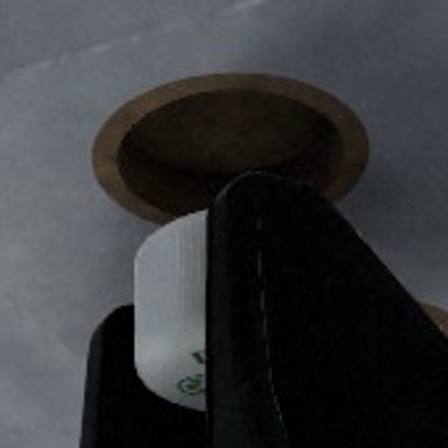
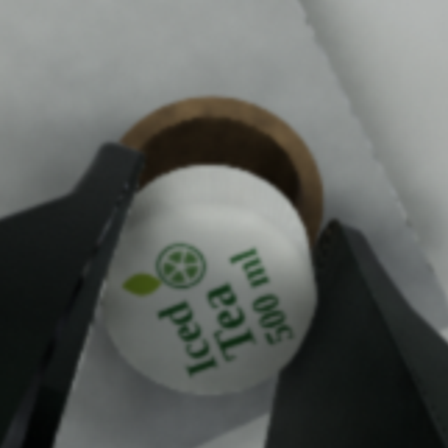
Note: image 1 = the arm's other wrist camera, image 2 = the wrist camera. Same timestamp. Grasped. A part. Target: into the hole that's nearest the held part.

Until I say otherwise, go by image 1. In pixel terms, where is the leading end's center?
[252, 264]
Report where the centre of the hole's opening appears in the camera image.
[231, 161]
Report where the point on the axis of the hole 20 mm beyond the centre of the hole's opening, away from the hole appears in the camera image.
[237, 289]
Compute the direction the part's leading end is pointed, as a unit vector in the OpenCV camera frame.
[-0.03, -0.83, 0.55]
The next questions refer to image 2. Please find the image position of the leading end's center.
[209, 260]
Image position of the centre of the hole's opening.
[210, 208]
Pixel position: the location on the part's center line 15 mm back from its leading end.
[208, 305]
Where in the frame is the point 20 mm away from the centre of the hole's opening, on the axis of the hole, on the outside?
[213, 258]
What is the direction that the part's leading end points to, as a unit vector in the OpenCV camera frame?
[0.01, -0.40, 0.92]
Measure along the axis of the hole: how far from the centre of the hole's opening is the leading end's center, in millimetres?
16 mm
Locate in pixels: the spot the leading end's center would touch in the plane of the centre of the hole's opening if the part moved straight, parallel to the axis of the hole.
[207, 220]
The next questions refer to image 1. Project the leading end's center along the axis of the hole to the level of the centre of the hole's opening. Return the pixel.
[246, 165]
